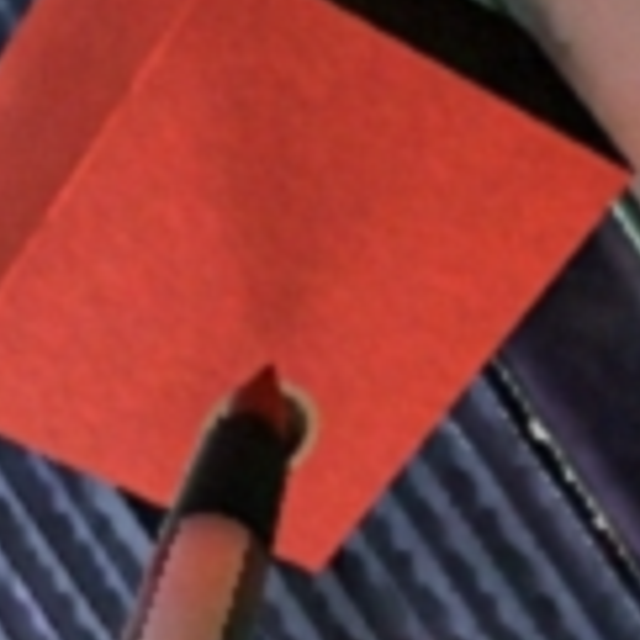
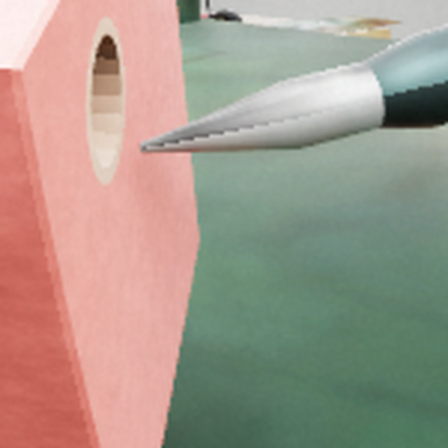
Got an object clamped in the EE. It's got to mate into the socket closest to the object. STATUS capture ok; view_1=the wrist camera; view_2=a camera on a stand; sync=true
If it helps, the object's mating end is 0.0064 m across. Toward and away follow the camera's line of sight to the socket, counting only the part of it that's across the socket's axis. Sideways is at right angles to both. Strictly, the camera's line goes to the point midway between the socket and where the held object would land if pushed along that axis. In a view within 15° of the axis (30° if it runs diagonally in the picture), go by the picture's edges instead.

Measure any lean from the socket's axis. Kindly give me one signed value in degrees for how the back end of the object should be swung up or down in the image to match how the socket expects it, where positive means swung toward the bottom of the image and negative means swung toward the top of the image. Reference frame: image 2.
+13°

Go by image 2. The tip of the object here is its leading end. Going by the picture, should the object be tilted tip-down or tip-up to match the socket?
tip-up

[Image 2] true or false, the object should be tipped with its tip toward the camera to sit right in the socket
false

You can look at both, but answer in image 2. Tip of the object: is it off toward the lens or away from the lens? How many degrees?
Toward the lens, 20°

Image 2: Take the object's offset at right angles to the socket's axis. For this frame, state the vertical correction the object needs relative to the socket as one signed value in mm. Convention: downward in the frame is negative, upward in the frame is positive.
+4.1 mm

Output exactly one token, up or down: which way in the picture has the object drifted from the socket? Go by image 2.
down

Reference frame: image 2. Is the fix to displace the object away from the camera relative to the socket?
No
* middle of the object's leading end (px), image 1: [270, 367]
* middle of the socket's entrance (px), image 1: [260, 431]
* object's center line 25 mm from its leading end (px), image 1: [245, 449]
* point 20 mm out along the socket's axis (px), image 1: [302, 534]
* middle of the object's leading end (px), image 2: [140, 148]
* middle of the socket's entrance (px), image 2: [107, 100]
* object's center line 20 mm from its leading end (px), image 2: [345, 102]
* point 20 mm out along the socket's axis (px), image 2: [353, 100]
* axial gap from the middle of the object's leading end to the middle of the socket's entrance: 1.1 mm
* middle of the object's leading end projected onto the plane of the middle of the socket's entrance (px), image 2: [127, 148]
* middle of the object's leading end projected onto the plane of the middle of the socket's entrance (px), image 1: [268, 361]

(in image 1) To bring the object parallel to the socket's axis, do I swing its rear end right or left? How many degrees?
13° right

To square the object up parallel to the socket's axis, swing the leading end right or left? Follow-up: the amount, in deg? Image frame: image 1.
13° left

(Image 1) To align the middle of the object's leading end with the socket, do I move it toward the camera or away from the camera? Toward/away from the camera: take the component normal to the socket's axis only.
away

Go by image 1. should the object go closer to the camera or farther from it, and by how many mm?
farther from the camera, 8.5 mm
